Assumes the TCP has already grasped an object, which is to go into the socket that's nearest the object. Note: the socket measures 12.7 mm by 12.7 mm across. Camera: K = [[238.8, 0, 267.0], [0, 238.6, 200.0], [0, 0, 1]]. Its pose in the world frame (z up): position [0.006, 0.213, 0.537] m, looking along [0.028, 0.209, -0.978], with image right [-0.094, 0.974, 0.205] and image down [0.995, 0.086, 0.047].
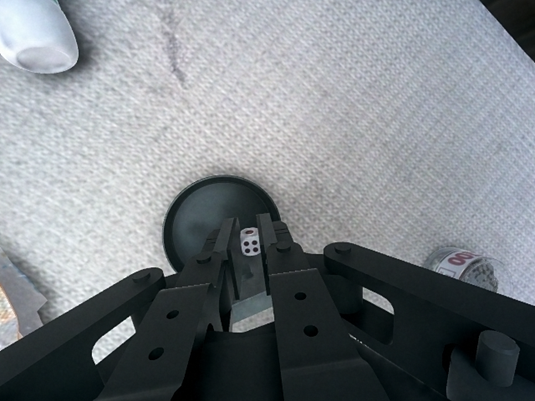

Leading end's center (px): [252, 250]
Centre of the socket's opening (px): [239, 273]
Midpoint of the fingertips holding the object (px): [249, 239]
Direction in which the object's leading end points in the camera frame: [0.11, 0.93, 0.35]
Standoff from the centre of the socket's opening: 9.8 mm
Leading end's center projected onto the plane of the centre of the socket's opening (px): [256, 264]
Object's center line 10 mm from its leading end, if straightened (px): [247, 234]

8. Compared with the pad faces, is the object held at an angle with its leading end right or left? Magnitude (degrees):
0°

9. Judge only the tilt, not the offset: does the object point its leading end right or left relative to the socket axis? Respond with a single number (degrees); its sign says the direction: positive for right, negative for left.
-8

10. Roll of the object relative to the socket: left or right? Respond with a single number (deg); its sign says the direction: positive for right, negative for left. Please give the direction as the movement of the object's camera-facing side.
-13

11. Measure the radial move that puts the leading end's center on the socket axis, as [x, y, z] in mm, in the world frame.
[4.6, -9.0, 2.0]

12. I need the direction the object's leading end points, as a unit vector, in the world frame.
[0.93, 0.26, -0.28]

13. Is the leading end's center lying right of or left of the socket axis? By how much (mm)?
10.0 mm right

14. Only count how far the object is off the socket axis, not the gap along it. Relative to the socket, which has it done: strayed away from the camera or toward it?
away

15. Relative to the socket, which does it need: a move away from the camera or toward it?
toward

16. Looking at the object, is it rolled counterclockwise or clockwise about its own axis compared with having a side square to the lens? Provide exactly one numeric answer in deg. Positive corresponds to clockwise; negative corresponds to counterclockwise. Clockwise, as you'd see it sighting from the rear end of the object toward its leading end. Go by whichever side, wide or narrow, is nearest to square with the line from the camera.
3
